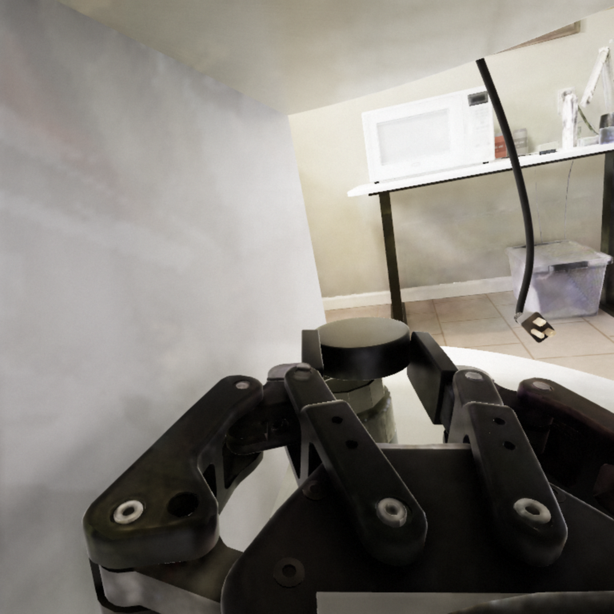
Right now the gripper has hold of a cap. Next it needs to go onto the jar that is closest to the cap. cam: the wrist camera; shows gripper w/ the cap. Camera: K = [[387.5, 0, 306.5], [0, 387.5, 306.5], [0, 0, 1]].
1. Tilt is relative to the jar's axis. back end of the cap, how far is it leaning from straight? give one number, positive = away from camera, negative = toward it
+3.5°

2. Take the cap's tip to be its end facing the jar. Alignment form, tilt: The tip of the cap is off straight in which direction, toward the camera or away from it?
The tip is off straight by 3.5° toward the camera.

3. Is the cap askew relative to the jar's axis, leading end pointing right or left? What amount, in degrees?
3.5 degrees left

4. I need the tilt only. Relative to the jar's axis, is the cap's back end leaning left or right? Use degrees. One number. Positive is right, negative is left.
3.5

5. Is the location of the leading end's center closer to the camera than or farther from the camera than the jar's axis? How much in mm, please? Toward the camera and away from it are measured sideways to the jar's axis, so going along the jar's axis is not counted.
0.8 mm closer
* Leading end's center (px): (361, 360)
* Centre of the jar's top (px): (340, 371)
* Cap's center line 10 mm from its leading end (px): (359, 339)
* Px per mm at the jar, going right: 2.2
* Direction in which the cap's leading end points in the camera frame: [0.12, 0.96, 0.24]
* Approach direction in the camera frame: [0.18, 0.94, 0.30]
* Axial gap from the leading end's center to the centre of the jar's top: 4.5 mm
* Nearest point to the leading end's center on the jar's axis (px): (338, 363)
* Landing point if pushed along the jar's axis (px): (362, 369)
